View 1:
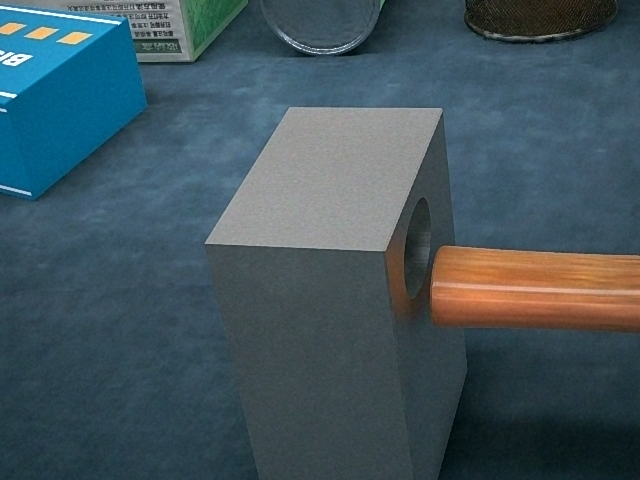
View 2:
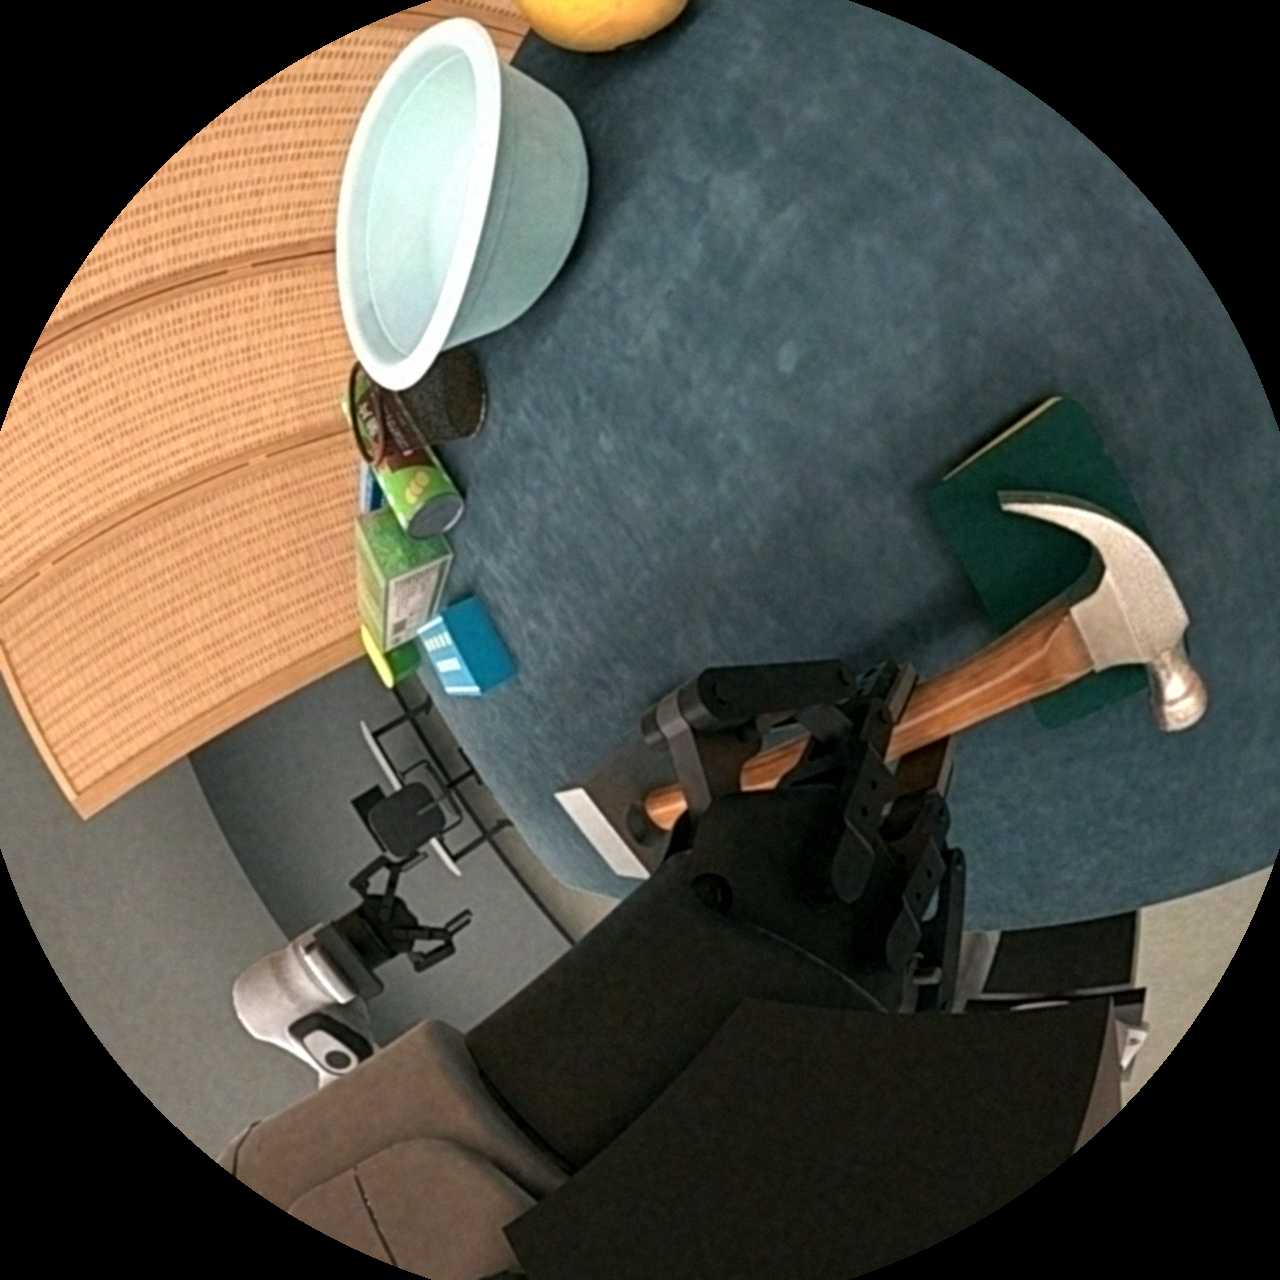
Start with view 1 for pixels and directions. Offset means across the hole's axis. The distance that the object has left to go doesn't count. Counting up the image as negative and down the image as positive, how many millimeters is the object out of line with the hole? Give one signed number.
+10.8 mm

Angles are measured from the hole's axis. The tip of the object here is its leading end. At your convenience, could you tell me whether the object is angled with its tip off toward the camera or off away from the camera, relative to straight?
Toward

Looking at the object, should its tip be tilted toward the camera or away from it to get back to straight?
away

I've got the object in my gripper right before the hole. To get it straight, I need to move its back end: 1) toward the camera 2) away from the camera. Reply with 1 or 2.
1

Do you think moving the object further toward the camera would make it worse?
No
